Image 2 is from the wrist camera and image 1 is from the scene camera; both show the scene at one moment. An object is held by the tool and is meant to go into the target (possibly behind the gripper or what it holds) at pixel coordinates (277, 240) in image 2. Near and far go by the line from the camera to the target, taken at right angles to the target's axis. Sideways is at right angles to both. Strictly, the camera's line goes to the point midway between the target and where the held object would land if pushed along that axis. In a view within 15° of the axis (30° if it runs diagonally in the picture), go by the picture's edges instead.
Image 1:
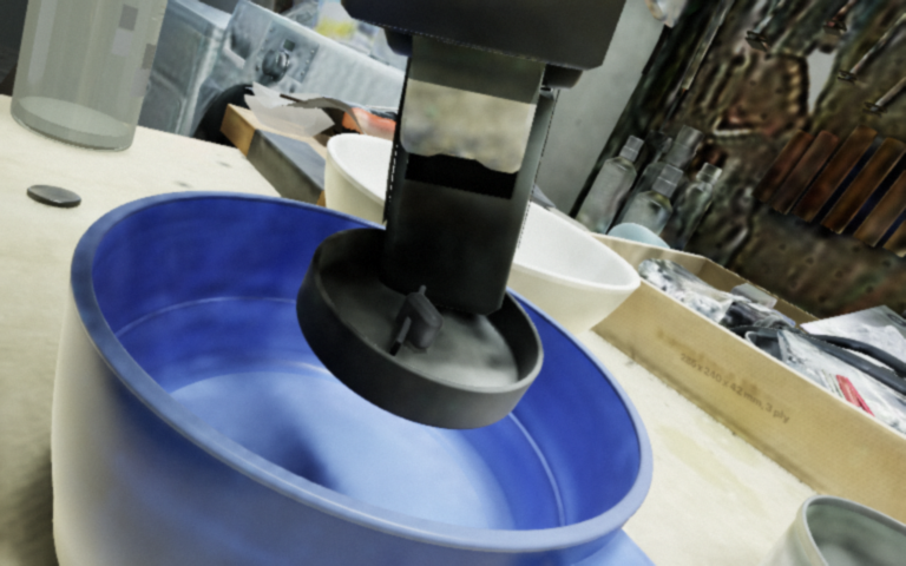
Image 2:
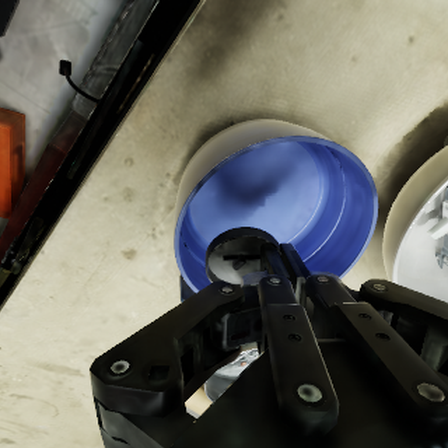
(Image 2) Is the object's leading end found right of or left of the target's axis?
left

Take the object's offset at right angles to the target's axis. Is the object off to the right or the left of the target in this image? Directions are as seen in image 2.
The left
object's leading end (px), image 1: (413, 337)
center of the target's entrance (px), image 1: (399, 313)
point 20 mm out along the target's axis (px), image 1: (440, 221)
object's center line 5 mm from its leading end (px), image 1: (426, 313)
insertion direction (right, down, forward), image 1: [-0.41, 0.86, 0.31]
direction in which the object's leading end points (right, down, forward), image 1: [-0.44, 0.78, 0.44]
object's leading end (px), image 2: (242, 256)
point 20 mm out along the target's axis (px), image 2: (291, 264)
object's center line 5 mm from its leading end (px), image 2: (243, 263)
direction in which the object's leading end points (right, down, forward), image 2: [-0.01, -0.64, 0.77]
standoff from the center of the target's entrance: 5.6 mm
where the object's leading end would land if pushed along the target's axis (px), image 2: (240, 250)
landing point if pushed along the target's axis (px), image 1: (399, 366)

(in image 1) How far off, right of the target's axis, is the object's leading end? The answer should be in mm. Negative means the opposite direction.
3.9

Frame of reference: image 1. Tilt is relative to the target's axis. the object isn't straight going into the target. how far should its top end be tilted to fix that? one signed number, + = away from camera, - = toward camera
+8°
